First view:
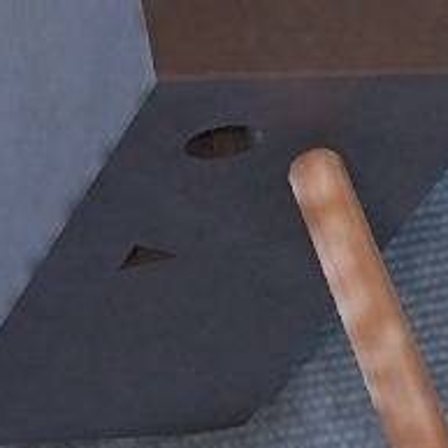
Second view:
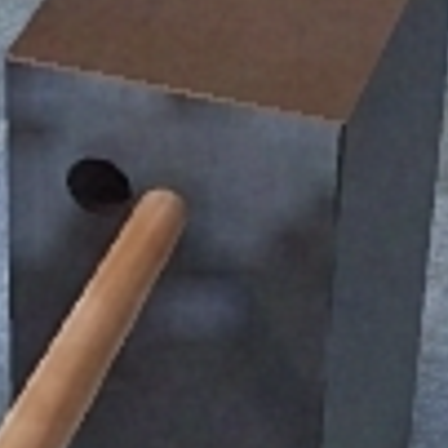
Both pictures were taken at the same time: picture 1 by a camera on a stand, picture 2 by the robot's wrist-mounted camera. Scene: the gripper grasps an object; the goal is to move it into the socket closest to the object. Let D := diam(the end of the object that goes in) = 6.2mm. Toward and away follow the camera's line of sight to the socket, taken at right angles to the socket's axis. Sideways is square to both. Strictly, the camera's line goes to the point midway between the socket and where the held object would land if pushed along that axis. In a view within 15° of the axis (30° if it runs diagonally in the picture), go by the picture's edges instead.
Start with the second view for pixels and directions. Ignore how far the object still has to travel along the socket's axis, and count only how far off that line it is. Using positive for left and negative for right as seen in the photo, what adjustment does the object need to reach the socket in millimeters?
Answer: +7.7 mm

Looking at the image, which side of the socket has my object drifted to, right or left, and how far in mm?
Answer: Right, 7.7 mm

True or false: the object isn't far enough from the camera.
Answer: True

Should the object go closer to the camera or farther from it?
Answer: Farther

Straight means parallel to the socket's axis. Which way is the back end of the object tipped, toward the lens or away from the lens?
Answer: Toward the lens

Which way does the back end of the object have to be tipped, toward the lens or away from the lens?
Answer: Away from the lens
